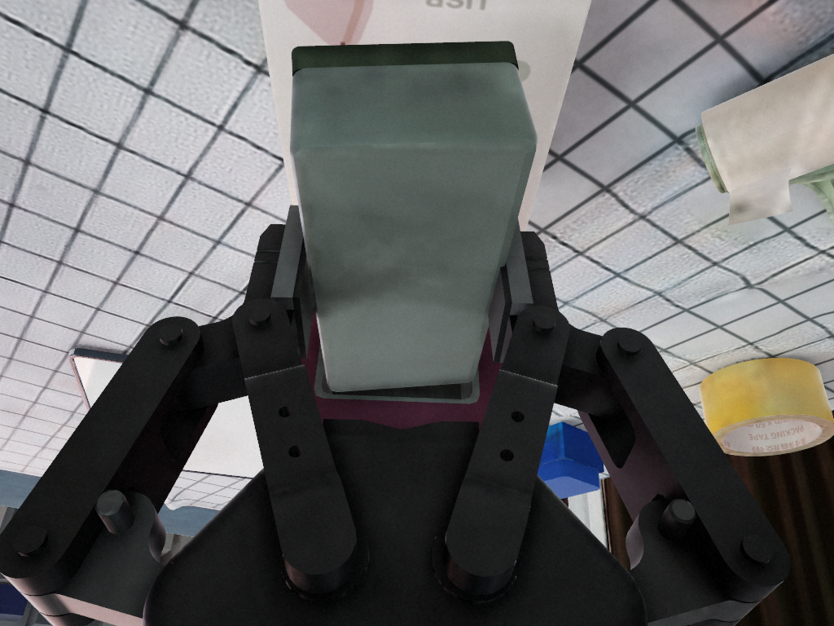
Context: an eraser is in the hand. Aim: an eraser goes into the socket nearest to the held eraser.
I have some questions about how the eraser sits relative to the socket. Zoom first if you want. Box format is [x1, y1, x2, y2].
[220, 0, 670, 450]
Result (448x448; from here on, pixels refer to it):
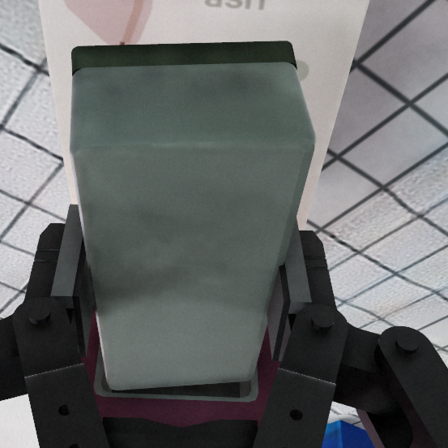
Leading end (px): (177, 347)
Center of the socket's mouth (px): (177, 353)
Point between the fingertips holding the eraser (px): (181, 243)
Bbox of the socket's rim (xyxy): [100, 310, 251, 398]
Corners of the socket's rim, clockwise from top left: (109, 310), (249, 316), (251, 398), (100, 392)
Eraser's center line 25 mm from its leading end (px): (179, 309)
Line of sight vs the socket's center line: 27 degrees
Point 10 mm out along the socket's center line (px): (178, 338)
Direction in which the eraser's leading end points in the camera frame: [-0.04, 0.52, 0.86]
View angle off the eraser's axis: 28 degrees
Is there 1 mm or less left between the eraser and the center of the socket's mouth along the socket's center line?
Yes
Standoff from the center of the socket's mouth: 0.5 mm
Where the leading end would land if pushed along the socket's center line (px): (177, 348)
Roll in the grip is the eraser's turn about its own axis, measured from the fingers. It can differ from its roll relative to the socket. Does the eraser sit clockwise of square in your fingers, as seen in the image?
No
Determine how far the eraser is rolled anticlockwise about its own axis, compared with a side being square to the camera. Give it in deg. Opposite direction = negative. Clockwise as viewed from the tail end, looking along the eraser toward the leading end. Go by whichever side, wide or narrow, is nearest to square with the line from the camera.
7
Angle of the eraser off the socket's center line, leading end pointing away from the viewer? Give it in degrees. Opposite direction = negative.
0
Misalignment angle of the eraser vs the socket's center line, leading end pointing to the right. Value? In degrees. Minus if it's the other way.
0
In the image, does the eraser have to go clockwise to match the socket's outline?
Yes.
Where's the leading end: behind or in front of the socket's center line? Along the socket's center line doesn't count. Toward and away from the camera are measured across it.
Behind
